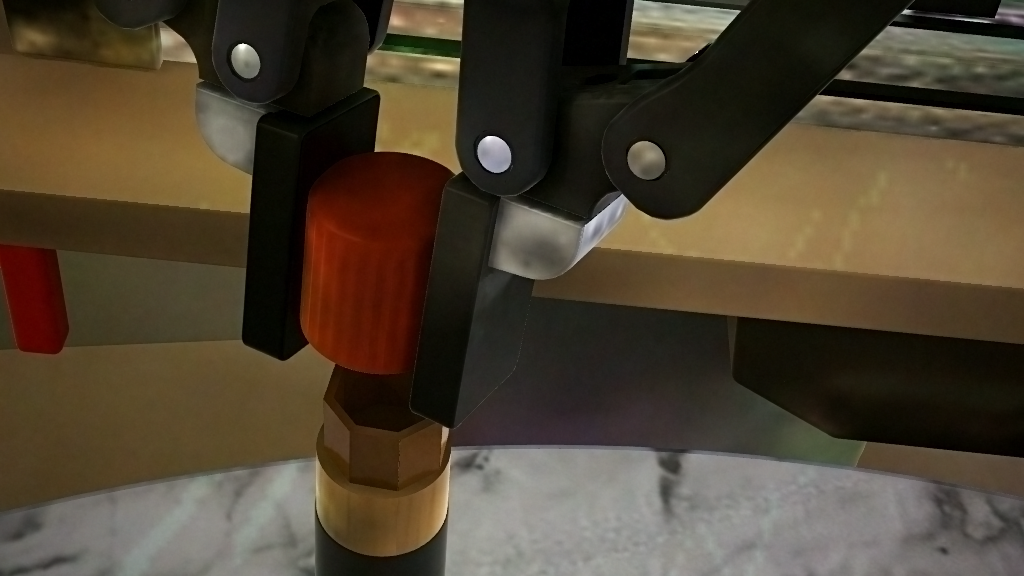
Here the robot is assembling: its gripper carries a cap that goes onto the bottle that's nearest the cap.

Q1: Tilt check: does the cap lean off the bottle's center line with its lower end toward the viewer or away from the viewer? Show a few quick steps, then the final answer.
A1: If it were straight, the cap would be seen about 45° from end-on
It's seen about 49° from end-on
Its upper end leans 49 - 45 = 4° away from the viewer, so its lower end points toward the viewer
=> Toward
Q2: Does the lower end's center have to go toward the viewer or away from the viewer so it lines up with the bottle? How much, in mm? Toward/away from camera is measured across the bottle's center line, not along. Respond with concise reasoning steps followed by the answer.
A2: Lower end at (379, 319), bottle at (387, 390)
Gap along the axis ≈ 9.5 mm
Pushed straight on, it lands at (378, 365)
Its miss has a component of 25.1 px away from the viewer
Scale that way ≈ 4.99 px/mm
Offset = 25.1 / 4.99 = 5.0 mm
=> Toward, 5.0 mm
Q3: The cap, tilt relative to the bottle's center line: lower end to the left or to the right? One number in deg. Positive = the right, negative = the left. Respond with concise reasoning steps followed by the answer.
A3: Lower end at (379, 319)
20 mm back along its center line: (385, 207)
If it were straight, that would be at (381, 213)
The difference has a component of 4.0 px to the right
At about 7.48 px/mm, that's 4.0 / 7.48 = 0.5 mm
Its upper end leans asin(0.5 / 20) = 1° that way, so its lower end points to the left
=> -1
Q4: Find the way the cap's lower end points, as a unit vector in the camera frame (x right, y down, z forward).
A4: [-0.10, 0.77, 0.62]
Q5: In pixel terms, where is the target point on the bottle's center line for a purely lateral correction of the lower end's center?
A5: (389, 345)
